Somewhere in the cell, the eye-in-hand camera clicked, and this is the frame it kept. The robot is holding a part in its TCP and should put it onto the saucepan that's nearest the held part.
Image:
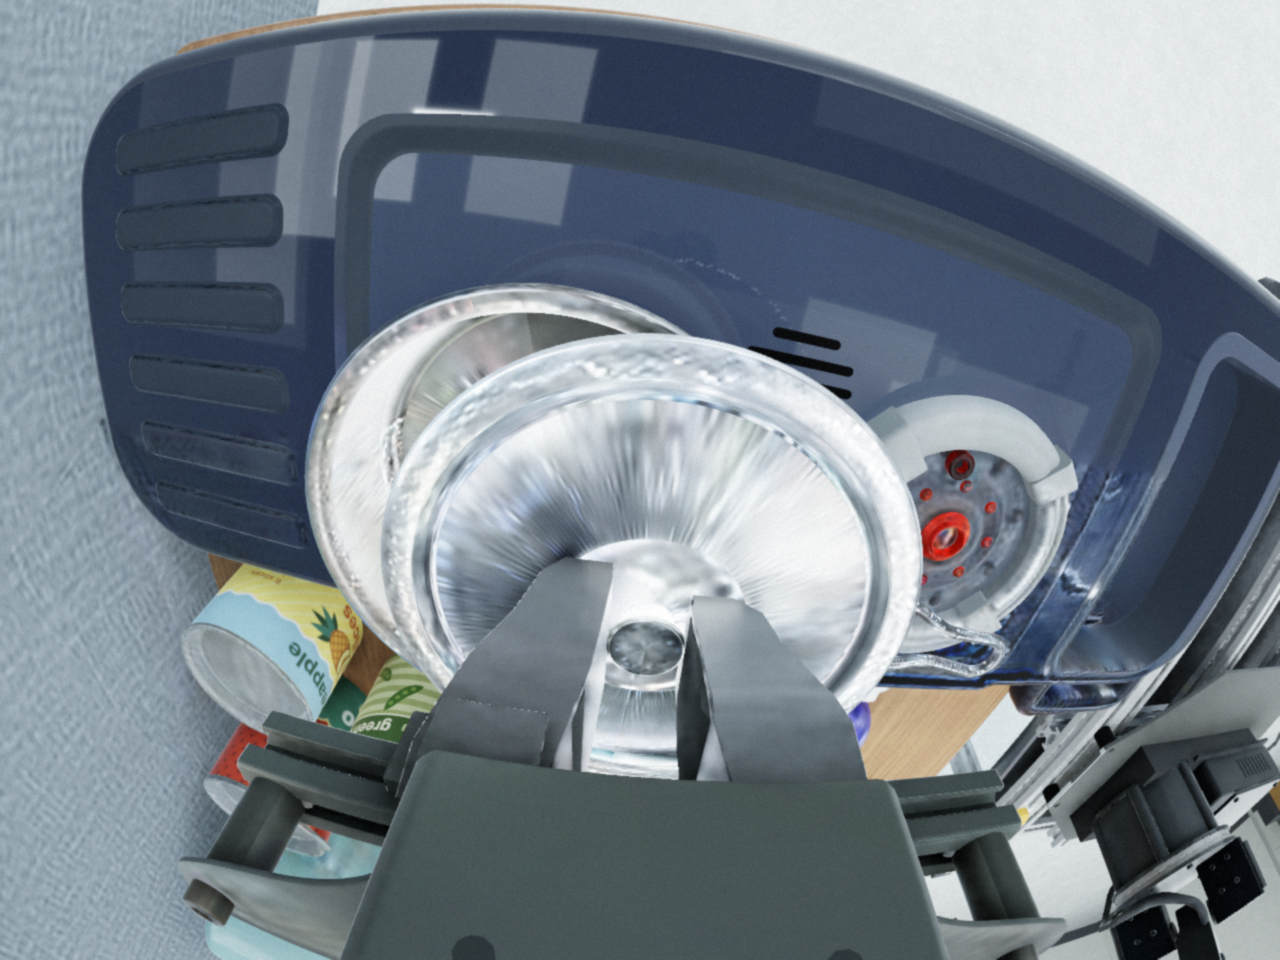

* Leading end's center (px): [648, 610]
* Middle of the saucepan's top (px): [533, 554]
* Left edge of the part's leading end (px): [421, 559]
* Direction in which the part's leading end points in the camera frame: [0.05, -0.44, 0.90]
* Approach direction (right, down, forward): [0.06, -0.47, 0.88]
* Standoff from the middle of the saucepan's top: 5.7 mm
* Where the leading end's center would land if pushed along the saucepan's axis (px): [649, 590]
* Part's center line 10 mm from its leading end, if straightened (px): [645, 649]
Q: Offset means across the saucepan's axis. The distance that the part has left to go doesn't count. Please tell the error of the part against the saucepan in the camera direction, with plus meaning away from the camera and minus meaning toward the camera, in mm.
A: +2.7 mm
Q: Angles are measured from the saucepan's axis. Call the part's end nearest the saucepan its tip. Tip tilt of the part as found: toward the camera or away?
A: As found, the tip is tilted 3° away from the camera.
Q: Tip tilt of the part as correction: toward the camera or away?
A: As correction, the tip should be tilted 3° toward the camera.
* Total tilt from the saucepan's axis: 3°
